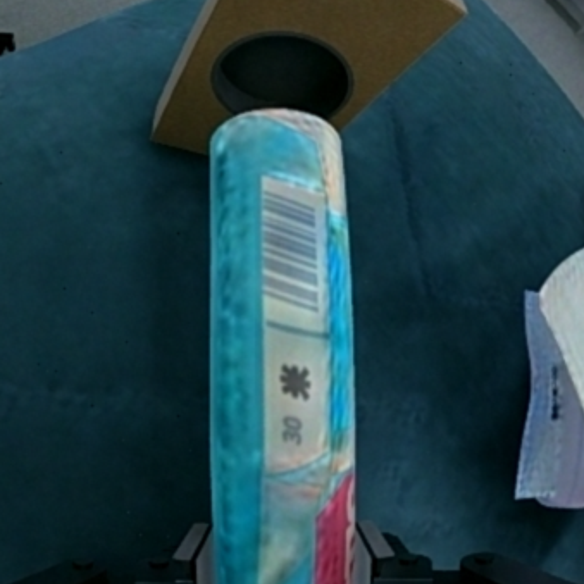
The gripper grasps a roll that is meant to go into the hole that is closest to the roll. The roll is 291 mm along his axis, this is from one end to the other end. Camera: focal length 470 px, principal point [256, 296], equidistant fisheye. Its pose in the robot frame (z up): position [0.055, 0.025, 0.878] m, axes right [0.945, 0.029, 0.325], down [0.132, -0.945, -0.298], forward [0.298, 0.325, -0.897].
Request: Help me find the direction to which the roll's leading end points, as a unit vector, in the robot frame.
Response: [-0.08, 0.99, 0.11]
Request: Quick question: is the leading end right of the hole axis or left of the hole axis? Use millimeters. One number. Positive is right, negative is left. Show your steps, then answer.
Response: Leading end at [276, 140], hole at [282, 84]
Gap along the axis ≈ 28.7 mm
Pushed straight in, it lands at [276, 84]
Its miss has a component of 5.9 px left
Scale that way ≈ 2.58 px/mm
Offset = 5.9 / 2.58 = 2.3 mm
So: -2.3
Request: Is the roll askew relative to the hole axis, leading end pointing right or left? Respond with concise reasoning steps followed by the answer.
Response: Leading end at [276, 140]
50 mm back along its center line: [280, 277]
If it were straight, that would be at [274, 271]
The difference has a component of 5.9 px right
At about 3.19 px/mm, that's 5.9 / 3.19 = 1.8 mm
Its back end leans asin(1.8 / 50) = 2° that way, so its leading end points left
So: Left
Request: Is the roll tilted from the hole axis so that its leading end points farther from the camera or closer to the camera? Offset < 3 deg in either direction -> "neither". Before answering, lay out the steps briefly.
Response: If it were straight, the roll would be seen about 52° from end-on
It's seen about 60° from end-on
Its back end leans 60 - 52 = 8° farther from the camera, so its leading end points closer to the camera
So: Closer
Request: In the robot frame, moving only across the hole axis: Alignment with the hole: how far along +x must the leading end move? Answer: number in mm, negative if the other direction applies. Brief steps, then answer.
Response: Move right ≈ 2.3 mm, along [0.93, 0.00, 0.36]
Move farther from the camera ≈ 0.3 mm, along [0.36, 0.00, -0.93]
x: 2.3 × 0.93 + 0.3 × 0.36 = 2.2 mm
So: 2.2
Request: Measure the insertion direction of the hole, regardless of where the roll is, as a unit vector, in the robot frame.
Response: [0.00, 1.00, 0.00]
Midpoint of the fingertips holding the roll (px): [283, 556]
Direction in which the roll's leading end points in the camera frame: [-0.01, -0.98, 0.19]
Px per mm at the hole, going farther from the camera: 1.8
